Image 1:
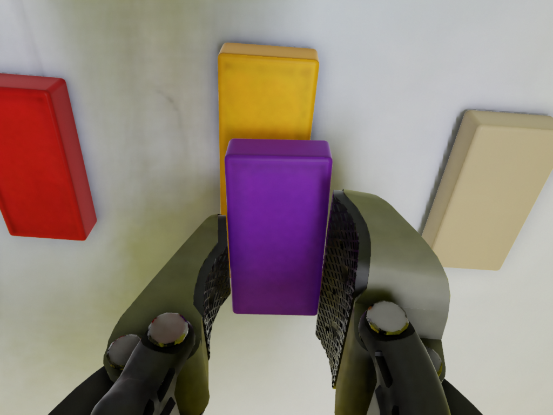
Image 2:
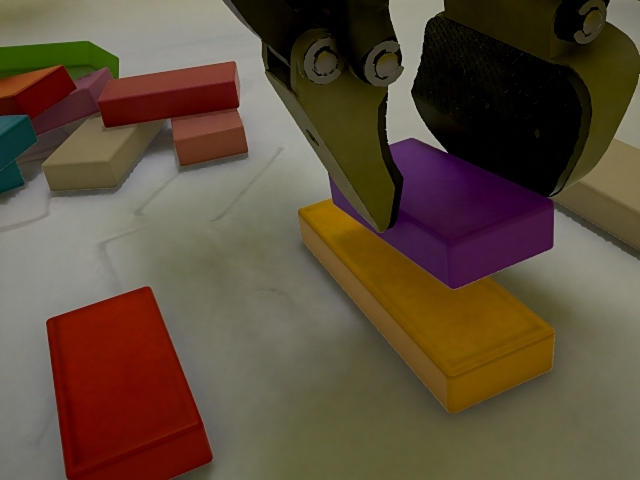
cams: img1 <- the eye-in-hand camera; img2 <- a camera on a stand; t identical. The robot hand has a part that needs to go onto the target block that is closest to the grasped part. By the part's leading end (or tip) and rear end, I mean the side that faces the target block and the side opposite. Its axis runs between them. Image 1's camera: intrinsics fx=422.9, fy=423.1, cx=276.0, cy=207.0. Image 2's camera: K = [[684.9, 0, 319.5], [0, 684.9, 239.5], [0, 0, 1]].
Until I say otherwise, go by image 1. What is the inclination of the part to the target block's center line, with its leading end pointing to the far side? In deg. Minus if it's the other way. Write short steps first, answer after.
If it were straight, the part would be seen about 38° from end-on
It's seen about 34° from end-on
Its rear end leans 38 - 34 = 4° to the near side, so its leading end points to the far side
Final answer: +4

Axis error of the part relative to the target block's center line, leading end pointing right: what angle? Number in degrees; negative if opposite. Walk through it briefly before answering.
Leading end at (277, 222)
10 mm back along its center line: (276, 241)
If it were straight, that would be at (276, 242)
The difference has a component of 0.2 px right
At about 3.23 px/mm, that's 0.2 / 3.23 = 0.1 mm
Its rear end leans asin(0.1 / 10) = 1° that way, so its leading end points left
Final answer: -1

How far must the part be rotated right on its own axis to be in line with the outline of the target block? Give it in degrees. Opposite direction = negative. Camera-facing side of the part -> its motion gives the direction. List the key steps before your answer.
Across its leading end, its midline runs from (232, 221) to (321, 223)
Matched to the target block, that would run from (232, 220) to (321, 225)
So it's rolled about 3° left
Final answer: +3

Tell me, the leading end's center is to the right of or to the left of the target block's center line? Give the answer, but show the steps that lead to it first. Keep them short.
Leading end at (277, 222), target block at (261, 189)
Gap along the axis ≈ 11.5 mm
Pushed straight on, it lands at (278, 202)
Its miss has a component of 17.0 px right
Scale that way ≈ 2.88 px/mm
Offset = 17.0 / 2.88 = 5.9 mm
Final answer: Right

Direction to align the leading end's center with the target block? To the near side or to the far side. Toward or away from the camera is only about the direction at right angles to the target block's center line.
Near side

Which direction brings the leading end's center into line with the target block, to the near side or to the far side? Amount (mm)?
Near side, 5.2 mm
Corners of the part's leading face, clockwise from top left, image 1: (228, 136), (329, 139), (315, 291), (235, 289)
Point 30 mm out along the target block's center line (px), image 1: (256, 247)
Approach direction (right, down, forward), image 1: [0.03, -0.59, 0.81]
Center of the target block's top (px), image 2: (404, 258)
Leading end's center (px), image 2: (431, 224)
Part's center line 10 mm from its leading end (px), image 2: (428, 189)
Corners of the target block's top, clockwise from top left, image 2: (294, 208), (376, 181), (560, 329), (449, 377)
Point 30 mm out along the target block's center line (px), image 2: (397, 160)
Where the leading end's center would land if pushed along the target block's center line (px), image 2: (433, 260)
